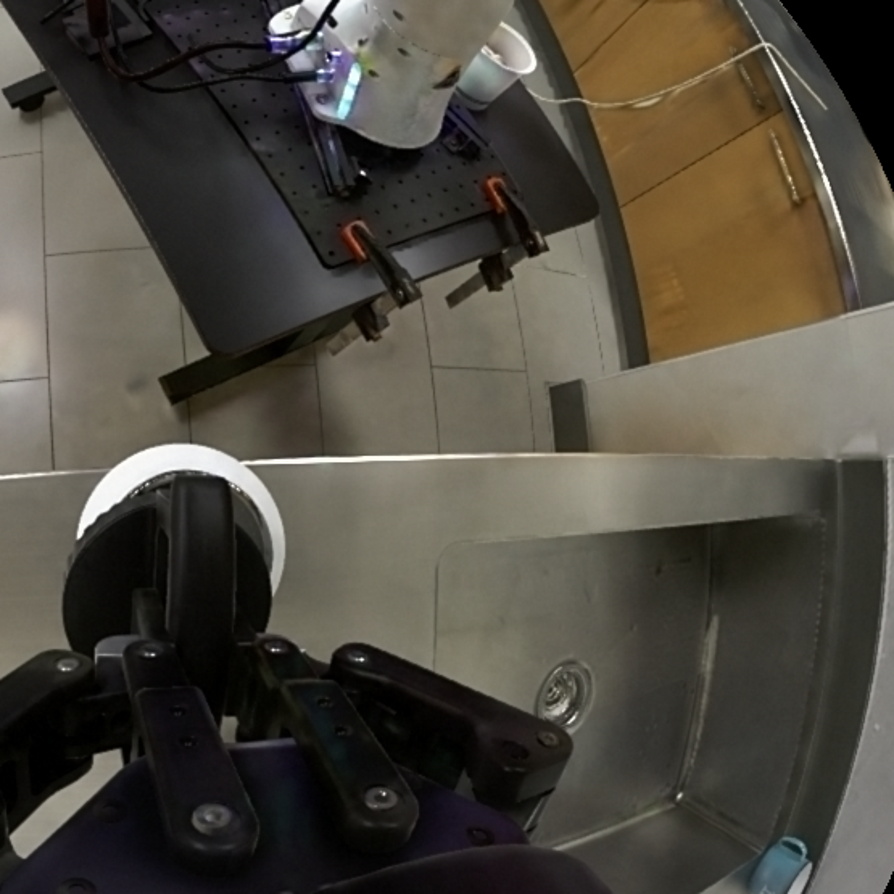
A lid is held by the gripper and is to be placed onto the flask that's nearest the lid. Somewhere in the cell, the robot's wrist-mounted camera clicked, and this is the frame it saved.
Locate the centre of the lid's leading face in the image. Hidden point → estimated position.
(160, 588)

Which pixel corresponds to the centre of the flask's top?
(189, 557)

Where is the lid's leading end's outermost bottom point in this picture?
(156, 677)

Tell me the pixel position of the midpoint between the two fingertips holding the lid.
(177, 618)

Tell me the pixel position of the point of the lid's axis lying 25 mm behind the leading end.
(174, 612)

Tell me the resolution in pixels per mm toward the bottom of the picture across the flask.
2.7

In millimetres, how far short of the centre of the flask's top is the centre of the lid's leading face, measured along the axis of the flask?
Can't tell exactly from nearly end-on: about 0 to 12 mm. A look from the side would help.

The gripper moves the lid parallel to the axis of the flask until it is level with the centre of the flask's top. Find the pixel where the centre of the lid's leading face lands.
(159, 585)

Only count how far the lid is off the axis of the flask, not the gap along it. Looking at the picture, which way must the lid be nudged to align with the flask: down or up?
Up

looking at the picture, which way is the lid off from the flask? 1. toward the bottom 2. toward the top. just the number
1

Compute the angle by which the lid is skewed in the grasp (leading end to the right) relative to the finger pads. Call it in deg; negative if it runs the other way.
-1.3

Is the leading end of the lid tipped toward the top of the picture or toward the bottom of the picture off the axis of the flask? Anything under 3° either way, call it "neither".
up

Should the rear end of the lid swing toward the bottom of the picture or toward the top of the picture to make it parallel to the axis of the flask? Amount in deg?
9.2° up

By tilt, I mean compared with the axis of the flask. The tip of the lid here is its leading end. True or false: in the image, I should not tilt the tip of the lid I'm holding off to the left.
True

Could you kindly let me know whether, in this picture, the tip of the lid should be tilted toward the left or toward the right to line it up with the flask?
The tip should be tilted toward the right.

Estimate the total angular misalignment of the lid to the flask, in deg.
11.8
